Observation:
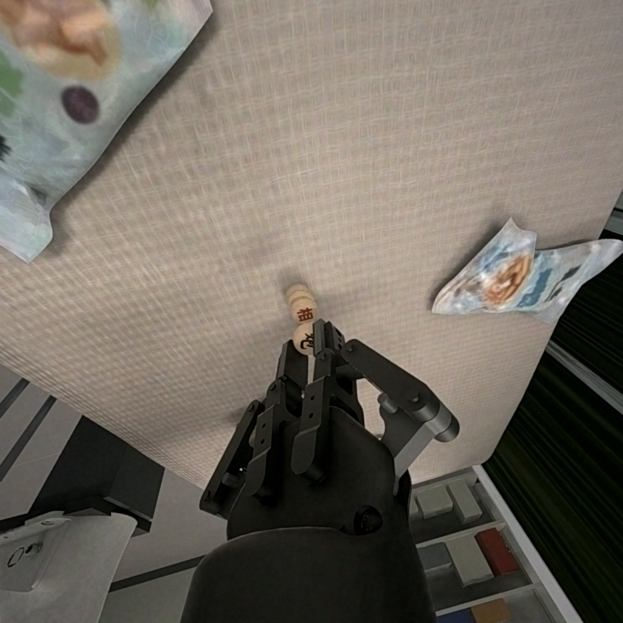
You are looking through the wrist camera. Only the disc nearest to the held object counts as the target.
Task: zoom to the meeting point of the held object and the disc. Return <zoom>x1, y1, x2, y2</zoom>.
<zoom>250, 280, 350, 380</zoom>
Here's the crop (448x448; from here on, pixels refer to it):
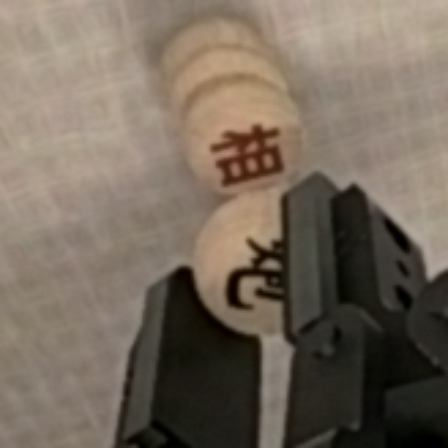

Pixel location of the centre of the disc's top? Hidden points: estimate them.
[248, 153]

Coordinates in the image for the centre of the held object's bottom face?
[270, 246]

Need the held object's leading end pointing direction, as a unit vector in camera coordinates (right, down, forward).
[0.07, -0.47, 0.88]

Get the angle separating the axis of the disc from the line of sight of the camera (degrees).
39 degrees

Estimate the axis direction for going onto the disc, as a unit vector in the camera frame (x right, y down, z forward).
[-0.17, -0.60, 0.78]

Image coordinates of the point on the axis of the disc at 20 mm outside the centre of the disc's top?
[265, 219]

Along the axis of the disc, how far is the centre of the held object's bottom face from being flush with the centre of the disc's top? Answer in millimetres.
34.6 mm

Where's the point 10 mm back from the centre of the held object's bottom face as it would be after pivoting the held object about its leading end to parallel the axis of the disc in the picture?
[280, 286]

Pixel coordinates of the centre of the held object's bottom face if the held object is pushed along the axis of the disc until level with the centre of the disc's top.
[240, 126]

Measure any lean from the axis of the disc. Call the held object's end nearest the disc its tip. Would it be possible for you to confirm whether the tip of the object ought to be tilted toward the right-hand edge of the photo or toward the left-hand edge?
It ought to be tilted toward the left-hand edge.

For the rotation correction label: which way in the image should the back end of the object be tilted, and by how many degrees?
Right, 12°

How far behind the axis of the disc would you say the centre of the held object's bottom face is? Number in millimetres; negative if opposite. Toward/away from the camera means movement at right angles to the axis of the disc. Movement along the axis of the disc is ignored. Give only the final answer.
-7.1

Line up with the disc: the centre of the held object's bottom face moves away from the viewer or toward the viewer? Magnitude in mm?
away, 7.1 mm

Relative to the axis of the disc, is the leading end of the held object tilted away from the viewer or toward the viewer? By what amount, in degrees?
away, 13 degrees
